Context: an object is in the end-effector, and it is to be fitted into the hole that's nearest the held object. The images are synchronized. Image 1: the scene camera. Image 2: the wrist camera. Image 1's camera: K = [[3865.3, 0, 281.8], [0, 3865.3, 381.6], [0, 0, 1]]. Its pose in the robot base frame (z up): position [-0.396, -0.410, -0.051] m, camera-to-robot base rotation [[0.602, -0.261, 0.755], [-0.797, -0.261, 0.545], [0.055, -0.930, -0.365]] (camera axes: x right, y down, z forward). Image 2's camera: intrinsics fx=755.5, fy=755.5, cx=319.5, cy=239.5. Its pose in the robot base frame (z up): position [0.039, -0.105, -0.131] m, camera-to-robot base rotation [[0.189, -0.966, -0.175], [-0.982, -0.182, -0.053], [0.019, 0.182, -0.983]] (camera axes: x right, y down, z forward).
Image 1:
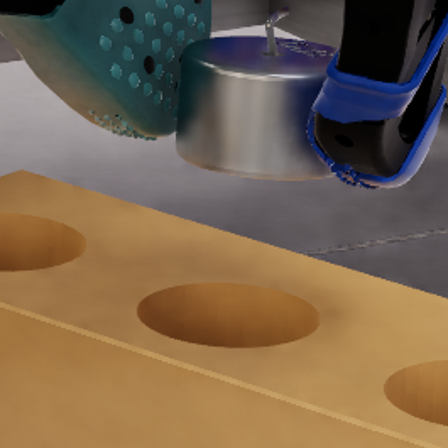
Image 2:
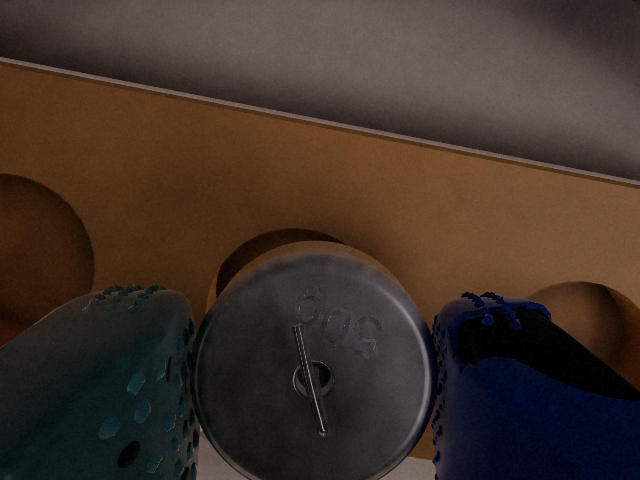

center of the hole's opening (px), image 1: (228, 314)
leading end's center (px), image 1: (264, 159)
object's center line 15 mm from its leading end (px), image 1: (272, 52)
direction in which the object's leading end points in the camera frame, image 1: [-0.08, 0.96, 0.28]
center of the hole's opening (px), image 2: (294, 314)
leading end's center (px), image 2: (314, 344)
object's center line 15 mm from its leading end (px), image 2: (313, 380)
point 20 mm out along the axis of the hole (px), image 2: (291, 360)
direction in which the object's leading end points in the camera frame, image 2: [0.00, -0.10, 1.00]
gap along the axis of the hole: 22 mm
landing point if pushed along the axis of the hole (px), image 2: (312, 295)
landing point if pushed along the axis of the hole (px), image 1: (255, 312)
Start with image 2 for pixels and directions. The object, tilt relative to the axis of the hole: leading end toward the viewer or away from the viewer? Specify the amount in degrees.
5 degrees away
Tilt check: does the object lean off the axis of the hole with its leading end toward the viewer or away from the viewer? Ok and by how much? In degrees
5 degrees away
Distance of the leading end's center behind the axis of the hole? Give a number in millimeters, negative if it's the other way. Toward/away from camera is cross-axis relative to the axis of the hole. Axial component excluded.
-3
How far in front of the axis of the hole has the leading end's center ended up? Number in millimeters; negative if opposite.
3
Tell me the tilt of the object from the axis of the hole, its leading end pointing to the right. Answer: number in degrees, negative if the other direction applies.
1
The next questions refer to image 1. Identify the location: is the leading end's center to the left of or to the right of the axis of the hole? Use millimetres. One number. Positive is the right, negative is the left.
4
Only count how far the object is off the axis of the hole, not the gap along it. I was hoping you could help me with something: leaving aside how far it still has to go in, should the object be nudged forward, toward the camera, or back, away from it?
forward
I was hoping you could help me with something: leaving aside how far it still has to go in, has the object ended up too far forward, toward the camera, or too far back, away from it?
back
